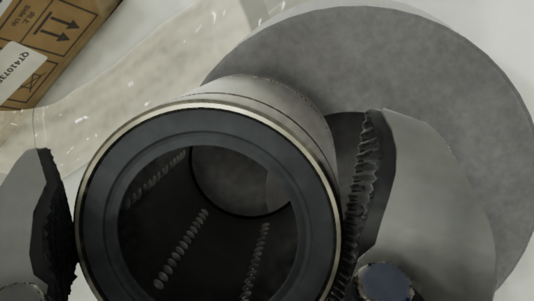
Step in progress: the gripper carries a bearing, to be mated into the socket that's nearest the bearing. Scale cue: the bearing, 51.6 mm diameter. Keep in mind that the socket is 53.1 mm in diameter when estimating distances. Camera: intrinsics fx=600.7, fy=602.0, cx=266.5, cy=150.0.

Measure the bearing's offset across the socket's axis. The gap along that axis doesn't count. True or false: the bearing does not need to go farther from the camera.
False
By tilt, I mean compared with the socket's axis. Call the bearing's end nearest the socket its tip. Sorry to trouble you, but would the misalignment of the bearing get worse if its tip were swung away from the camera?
Yes
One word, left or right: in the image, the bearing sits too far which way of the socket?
left
